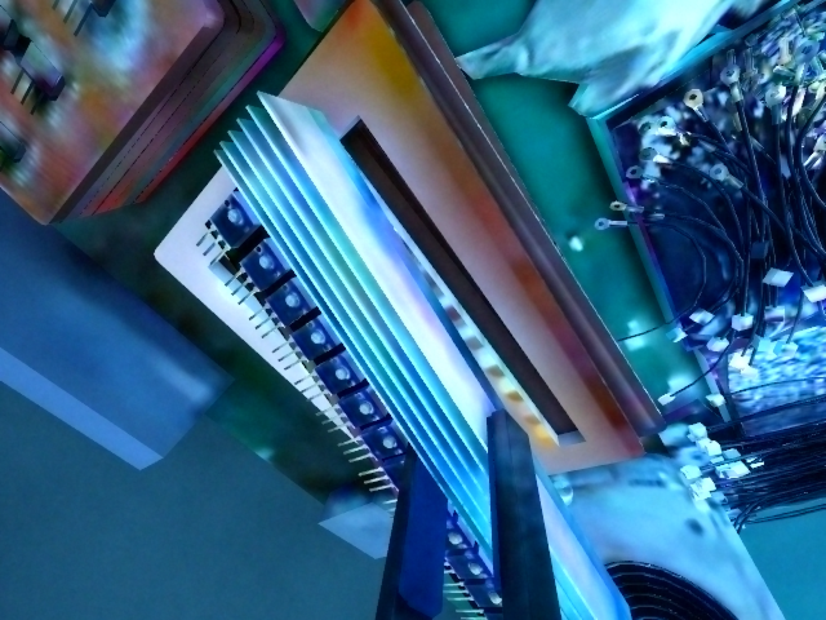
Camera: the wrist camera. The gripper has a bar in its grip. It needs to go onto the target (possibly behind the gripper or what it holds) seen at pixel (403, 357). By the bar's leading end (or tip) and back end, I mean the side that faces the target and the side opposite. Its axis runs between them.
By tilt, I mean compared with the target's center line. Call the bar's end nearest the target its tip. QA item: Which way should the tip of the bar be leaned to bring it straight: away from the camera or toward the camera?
The tip should be leaned 9° toward the camera.

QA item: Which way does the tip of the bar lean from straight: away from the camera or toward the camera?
The tip leans 9° away from the camera.

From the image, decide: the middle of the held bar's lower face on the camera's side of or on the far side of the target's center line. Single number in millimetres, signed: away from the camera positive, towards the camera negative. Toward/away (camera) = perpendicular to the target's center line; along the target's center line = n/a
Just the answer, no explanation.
-19

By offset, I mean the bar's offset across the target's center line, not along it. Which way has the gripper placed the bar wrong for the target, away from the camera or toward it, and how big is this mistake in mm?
Toward the camera, 19 mm.

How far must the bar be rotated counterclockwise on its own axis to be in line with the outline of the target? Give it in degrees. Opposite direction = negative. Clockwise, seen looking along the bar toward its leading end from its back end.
0

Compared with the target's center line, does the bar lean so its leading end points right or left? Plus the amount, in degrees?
Right, 11°

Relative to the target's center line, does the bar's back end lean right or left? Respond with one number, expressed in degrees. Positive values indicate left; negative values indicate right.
11

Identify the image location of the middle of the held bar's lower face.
[422, 410]

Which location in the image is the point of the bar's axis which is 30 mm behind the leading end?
[399, 454]

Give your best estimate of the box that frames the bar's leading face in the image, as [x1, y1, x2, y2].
[222, 111, 629, 606]

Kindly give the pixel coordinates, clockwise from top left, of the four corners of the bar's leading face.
[321, 111], [629, 606], [487, 606], [222, 222]

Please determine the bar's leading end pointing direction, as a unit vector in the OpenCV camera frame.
[0.34, -0.34, 0.88]

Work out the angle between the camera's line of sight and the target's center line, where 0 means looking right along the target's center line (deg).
43°

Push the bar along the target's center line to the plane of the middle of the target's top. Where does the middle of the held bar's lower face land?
[436, 344]

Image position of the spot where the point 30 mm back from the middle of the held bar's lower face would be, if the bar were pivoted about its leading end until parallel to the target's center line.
[409, 466]
